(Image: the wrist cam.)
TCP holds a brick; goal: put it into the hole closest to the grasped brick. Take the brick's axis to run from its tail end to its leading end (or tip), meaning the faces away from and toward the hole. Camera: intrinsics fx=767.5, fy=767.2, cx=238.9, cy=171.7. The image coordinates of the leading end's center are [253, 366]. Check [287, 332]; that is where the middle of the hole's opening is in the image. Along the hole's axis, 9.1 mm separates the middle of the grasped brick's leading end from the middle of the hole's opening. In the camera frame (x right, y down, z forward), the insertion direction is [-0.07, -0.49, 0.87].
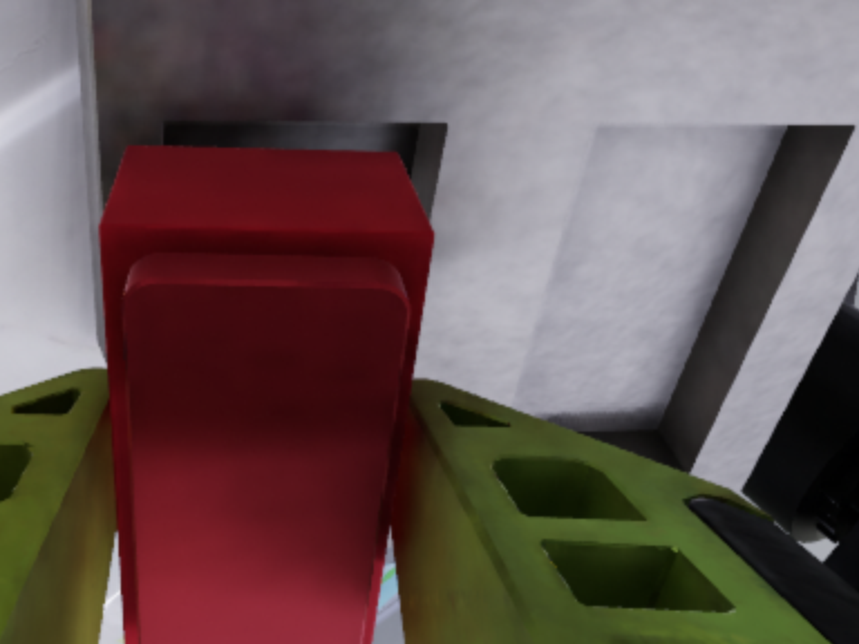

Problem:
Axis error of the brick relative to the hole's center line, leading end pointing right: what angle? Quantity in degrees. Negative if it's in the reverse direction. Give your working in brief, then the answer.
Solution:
Leading end at [253, 366]
20 mm back along its center line: [255, 484]
If it were straight, that would be at [268, 493]
The difference has a component of 11.3 px left
At about 8.99 px/mm, that's 11.3 / 8.99 = 1.3 mm
Its tail end leans asin(1.3 / 20) = 4° that way, so its leading end points right
Final answer: 4
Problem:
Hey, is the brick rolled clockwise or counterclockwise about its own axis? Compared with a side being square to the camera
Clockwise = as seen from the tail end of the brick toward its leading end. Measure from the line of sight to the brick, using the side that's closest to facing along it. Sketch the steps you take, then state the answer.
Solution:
Across its leading end, its midline runs from [134, 363] to [372, 369]
Square to the camera, that would run from [135, 368] to [372, 364]
So it's rolled about 3° clockwise
Final answer: Clockwise
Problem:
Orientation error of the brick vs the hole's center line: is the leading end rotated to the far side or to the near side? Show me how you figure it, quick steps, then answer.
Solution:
Leading end at [253, 366]
20 mm back along its center line: [255, 484]
If it were straight, that would be at [268, 493]
The difference has a component of 9.6 px to the near side
At about 5.98 px/mm, that's 9.6 / 5.98 = 1.6 mm
Its tail end leans asin(1.6 / 20) = 5° that way, so its leading end points to the far side
Final answer: Far side
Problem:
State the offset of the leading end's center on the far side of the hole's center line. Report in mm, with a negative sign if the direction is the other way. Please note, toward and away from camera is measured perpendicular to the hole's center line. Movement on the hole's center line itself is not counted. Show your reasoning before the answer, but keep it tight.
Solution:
Leading end at [253, 366], hole at [287, 332]
Gap along the axis ≈ 9.1 mm
Pushed straight in, it lands at [248, 321]
Its miss has a component of 16.8 px to the near side
Scale that way ≈ 5.27 px/mm
Offset = 16.8 / 5.27 = 3.2 mm
Final answer: -3.2
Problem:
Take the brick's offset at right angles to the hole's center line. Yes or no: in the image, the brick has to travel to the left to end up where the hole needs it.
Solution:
No
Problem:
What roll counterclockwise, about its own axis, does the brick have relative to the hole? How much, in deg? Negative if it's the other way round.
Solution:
1
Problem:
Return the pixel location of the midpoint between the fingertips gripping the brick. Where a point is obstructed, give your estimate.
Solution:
[254, 395]
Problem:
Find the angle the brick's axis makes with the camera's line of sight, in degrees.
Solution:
39°
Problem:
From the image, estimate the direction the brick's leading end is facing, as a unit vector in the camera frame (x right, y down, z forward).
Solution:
[0.00, -0.43, 0.90]
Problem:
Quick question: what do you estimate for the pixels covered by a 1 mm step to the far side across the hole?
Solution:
5.2
